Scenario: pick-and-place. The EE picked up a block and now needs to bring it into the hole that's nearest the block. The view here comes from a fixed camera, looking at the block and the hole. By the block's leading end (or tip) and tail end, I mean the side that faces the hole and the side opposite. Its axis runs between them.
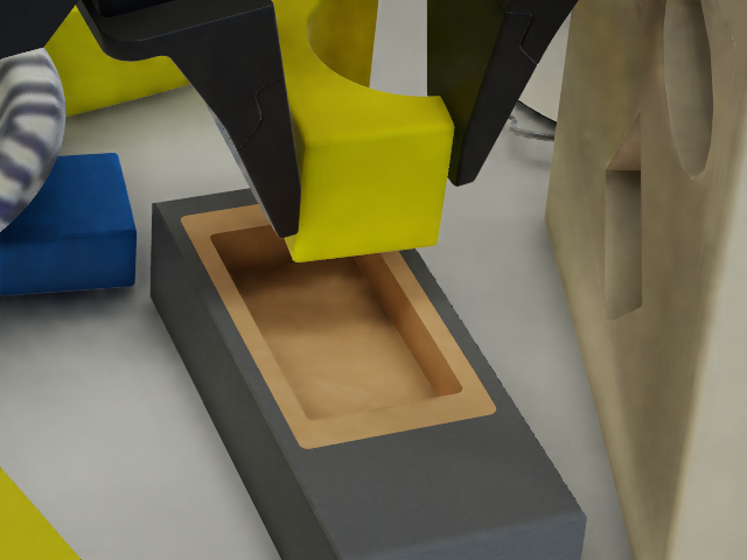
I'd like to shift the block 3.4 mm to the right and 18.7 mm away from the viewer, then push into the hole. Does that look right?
No. That move goes the wrong way. Tilt the block's tail end 4° away from the viewer, pivoting on its leading end. Roll it 4° anticlockwise, as seen from its tail end. Shift the block 3.4 mm to the right and 18.7 mm toward the viewer. Then slide it straight in.
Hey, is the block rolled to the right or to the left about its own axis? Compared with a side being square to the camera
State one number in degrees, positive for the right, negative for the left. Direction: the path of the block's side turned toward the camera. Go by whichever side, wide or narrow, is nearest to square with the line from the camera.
19
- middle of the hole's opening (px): (332, 310)
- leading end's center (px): (326, 161)
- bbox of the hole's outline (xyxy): [207, 211, 465, 421]
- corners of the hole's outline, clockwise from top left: (207, 234), (354, 211), (465, 391), (308, 421)
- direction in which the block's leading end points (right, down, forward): [-0.08, 0.76, 0.65]
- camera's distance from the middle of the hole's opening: 55.2 cm
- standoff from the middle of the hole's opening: 23.5 mm
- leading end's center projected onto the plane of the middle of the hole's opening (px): (319, 255)
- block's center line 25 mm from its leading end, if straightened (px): (333, 56)
